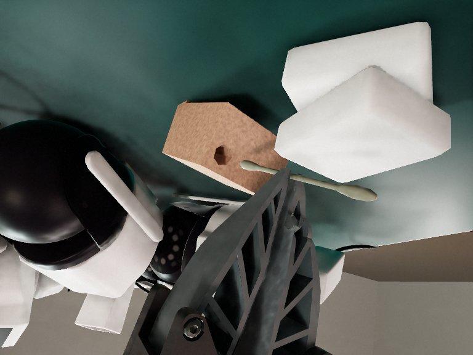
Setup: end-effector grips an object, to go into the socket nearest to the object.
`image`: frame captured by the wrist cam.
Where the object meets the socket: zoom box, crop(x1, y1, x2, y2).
crop(180, 110, 280, 210)
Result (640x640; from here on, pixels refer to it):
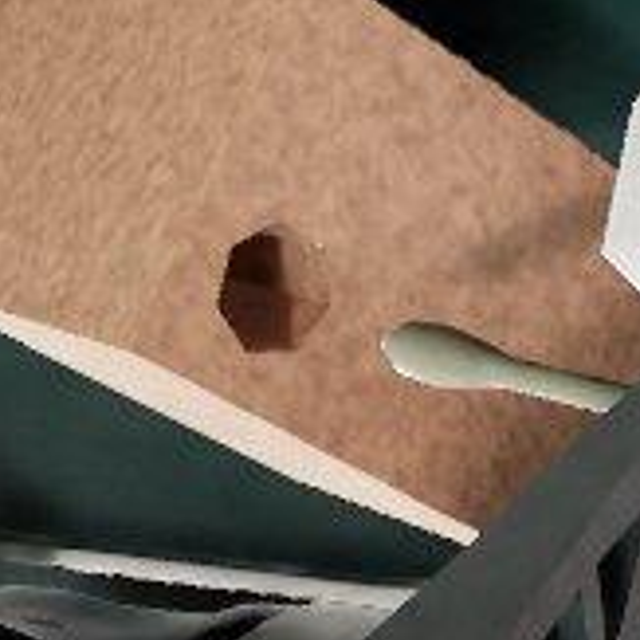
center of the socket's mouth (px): [275, 289]
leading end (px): [392, 343]
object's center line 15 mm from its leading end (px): [516, 374]
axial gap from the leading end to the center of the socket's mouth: 8.4 mm
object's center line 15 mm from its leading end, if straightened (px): [514, 374]
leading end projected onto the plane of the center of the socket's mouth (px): [332, 327]
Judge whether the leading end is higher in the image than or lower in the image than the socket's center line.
lower
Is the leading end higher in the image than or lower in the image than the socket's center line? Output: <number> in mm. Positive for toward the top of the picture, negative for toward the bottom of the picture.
-1.7
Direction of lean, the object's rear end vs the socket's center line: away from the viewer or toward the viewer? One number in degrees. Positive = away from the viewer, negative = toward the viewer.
0
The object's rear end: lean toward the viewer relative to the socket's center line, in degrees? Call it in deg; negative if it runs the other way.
0
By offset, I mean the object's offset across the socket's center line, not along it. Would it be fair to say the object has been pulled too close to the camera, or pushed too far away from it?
pushed
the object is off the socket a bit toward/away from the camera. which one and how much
away, 5.8 mm
